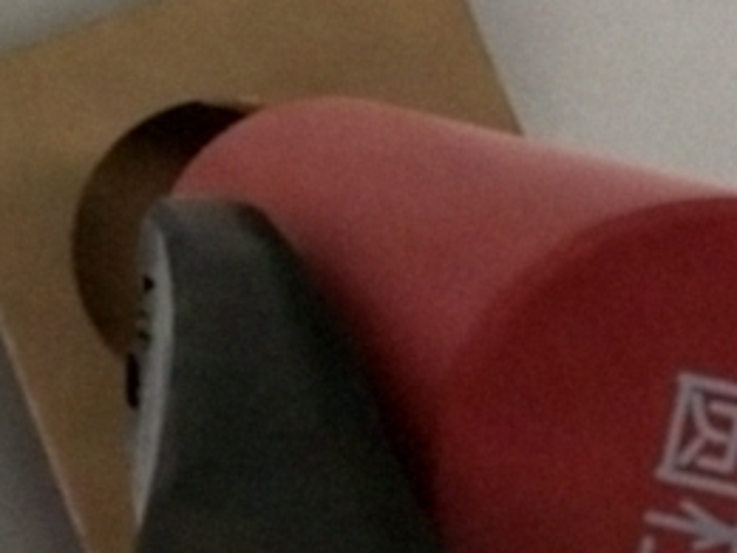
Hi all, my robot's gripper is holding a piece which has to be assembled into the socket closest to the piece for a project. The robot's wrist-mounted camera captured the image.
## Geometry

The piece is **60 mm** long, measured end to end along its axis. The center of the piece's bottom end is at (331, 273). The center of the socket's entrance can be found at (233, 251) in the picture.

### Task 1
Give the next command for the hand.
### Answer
Tilt the piece's rear end 4° to the left and 7° toward the top of the picture, pivoting on its leading end. Shift the piece 3 mm to the left. Then push it straight in.
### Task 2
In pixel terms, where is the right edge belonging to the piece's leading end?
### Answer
(514, 272)
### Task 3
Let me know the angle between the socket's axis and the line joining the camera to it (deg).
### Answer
10°
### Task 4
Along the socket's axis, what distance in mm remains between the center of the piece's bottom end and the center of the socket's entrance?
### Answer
Can't tell exactly when looking along the axis: probably 14 to 33 mm. A look from the side would help.
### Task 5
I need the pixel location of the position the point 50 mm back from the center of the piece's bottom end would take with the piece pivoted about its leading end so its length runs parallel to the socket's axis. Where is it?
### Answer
(544, 338)
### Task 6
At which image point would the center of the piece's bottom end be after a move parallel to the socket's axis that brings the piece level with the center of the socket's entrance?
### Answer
(264, 253)
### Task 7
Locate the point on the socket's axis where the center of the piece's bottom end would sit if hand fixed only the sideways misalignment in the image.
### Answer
(294, 271)
